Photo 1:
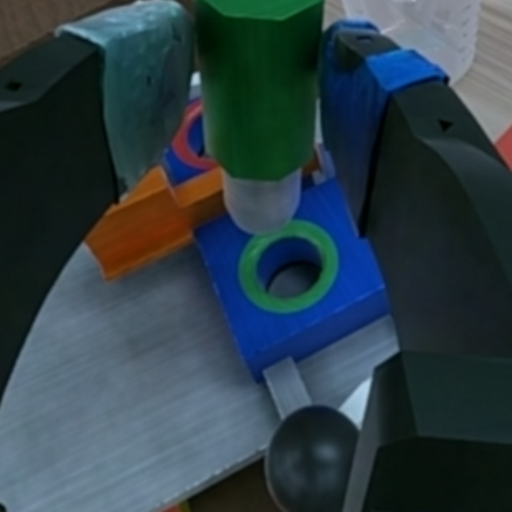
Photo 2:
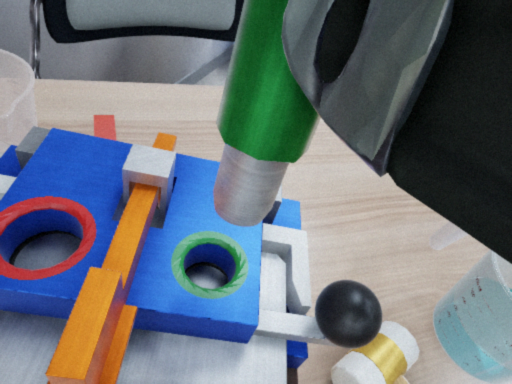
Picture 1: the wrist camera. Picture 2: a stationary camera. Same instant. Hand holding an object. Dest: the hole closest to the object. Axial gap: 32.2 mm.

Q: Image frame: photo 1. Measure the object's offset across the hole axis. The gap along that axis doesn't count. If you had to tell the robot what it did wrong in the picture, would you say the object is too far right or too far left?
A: I'd say it's too far left.

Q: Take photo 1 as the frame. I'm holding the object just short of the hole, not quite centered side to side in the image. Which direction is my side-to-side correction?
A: Rightward.

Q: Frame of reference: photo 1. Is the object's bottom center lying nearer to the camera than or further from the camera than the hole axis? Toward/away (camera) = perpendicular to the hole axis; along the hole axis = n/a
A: nearer
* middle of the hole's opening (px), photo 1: x=288, y=263
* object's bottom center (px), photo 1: x=262, y=209
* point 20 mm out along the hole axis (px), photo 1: x=273, y=222
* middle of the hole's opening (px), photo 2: x=210, y=262
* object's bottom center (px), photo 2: x=239, y=210
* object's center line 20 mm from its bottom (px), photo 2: x=258, y=150
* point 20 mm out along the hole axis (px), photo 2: x=220, y=228
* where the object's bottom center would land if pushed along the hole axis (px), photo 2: x=220, y=268
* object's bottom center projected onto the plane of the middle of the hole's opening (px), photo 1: x=287, y=277
